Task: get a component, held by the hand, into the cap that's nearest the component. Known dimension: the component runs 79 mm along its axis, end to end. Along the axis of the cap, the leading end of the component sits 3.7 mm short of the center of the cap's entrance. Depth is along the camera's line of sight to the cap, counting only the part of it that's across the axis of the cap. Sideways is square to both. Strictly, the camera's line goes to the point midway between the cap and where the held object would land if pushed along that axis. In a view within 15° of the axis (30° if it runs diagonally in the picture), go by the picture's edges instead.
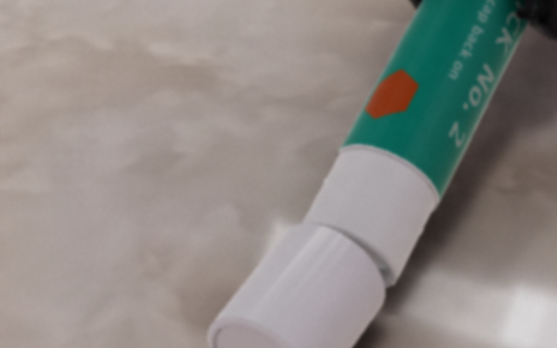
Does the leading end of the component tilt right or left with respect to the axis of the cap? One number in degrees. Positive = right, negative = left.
8
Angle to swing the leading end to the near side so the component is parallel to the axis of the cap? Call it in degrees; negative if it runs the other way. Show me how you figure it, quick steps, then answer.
Leading end at (346, 258)
50 mm back along its center line: (464, 32)
If it were straight, that would be at (474, 87)
The difference has a component of 44.8 px to the near side
At about 4.01 px/mm, that's 44.8 / 4.01 = 11.2 mm
Its back end leans asin(11.2 / 50) = 13° that way, so its leading end points to the far side
Answer: 13
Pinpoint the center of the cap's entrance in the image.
(331, 270)
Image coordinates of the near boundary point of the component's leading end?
(361, 240)
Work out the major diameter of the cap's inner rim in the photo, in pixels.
115 px
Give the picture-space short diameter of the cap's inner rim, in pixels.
66 px
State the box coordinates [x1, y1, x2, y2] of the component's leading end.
[297, 225, 396, 289]
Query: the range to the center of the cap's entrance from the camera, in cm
19.8 cm
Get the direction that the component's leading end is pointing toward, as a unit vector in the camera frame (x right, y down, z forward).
[-0.45, 0.76, -0.47]
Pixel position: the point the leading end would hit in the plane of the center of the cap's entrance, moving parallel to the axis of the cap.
(334, 272)
